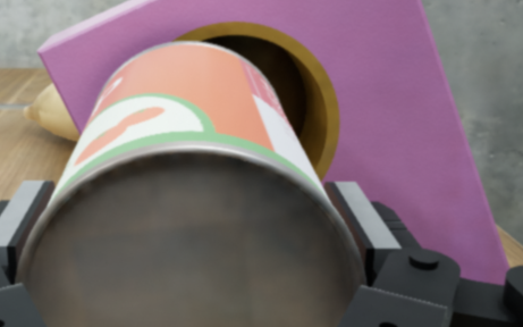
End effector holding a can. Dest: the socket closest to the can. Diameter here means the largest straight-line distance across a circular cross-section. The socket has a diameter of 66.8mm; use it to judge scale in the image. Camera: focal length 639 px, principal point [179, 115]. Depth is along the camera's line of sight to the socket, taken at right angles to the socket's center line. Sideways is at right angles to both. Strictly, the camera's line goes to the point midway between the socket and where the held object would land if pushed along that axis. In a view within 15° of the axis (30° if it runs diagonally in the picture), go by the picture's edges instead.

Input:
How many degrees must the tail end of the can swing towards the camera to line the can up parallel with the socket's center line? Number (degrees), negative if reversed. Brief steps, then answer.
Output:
If it were straight, the can would be seen about 18° from end-on
It's seen about 19° from end-on
Its tail end leans 19 - 18 = 1° farther from the camera, so its leading end points closer to the camera
So: 1
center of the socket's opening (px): [232, 131]
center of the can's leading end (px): [187, 137]
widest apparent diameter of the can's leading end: 195 px
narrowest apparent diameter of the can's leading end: 184 px
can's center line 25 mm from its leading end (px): [187, 164]
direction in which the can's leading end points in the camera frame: [0.01, -0.29, 0.96]
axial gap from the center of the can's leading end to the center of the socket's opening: 5.2 mm
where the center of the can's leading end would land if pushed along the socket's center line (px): [186, 133]
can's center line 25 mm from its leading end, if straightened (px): [193, 161]
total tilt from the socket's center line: 4°
